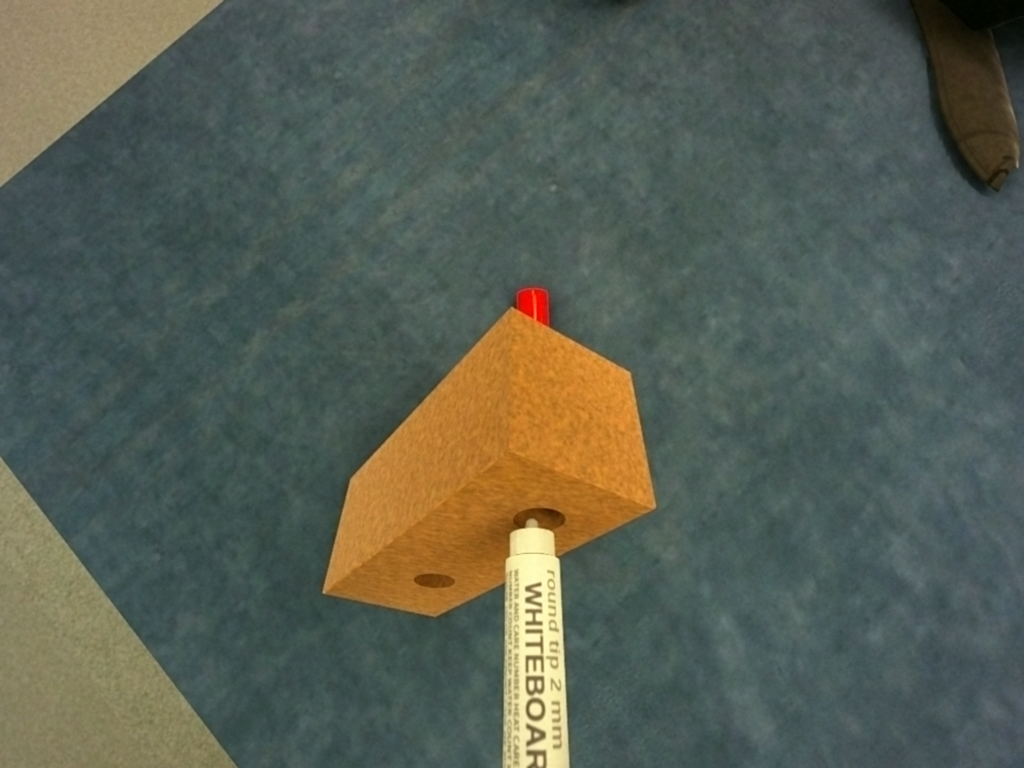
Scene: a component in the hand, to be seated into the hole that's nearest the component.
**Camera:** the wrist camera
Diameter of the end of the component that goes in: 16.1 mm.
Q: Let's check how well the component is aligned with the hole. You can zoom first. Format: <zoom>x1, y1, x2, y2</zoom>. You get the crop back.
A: <zoom>360, 390, 720, 750</zoom>
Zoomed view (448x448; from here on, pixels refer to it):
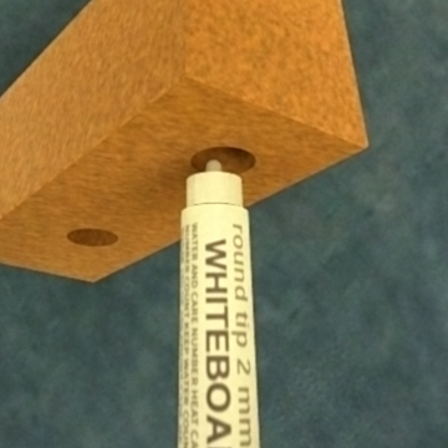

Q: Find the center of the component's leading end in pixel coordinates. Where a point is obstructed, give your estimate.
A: x=213, y=160

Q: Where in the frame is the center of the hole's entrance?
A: x=223, y=161

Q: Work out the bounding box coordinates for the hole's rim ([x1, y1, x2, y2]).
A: [190, 146, 255, 175]

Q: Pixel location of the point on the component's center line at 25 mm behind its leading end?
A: x=215, y=266

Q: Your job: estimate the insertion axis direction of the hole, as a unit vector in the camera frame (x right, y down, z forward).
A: [0.01, -0.76, 0.65]

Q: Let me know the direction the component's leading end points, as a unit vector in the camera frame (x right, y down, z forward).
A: [0.00, -0.83, 0.56]

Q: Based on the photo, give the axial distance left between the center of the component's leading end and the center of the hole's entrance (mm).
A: 2.8

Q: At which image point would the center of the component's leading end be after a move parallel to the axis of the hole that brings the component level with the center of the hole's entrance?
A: x=213, y=150

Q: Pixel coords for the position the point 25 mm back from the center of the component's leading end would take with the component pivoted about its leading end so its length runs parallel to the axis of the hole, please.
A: x=215, y=263

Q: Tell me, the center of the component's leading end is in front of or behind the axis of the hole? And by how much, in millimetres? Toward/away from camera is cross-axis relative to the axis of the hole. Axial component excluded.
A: 6.6 mm in front

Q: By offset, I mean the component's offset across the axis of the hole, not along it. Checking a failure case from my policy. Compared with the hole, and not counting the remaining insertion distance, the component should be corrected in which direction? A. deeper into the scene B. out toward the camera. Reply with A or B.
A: A

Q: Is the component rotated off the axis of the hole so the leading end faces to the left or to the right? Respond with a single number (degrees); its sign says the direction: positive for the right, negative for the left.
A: 0

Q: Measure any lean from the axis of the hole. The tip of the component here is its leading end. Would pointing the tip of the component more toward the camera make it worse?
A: Yes

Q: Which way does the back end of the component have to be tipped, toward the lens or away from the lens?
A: Toward the lens

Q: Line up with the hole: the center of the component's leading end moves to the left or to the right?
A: right
